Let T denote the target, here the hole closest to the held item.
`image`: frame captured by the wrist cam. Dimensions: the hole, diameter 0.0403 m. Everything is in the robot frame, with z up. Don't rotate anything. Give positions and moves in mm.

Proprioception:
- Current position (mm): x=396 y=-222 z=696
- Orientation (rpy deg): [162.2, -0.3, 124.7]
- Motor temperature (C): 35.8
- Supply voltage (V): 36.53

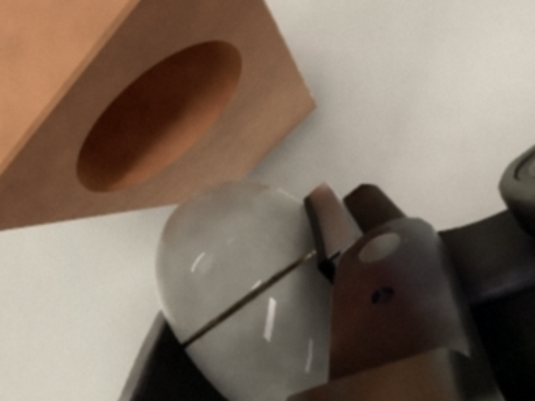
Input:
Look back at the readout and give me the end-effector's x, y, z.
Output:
x=396 y=-222 z=696

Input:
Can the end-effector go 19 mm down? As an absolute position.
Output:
x=396 y=-222 z=677
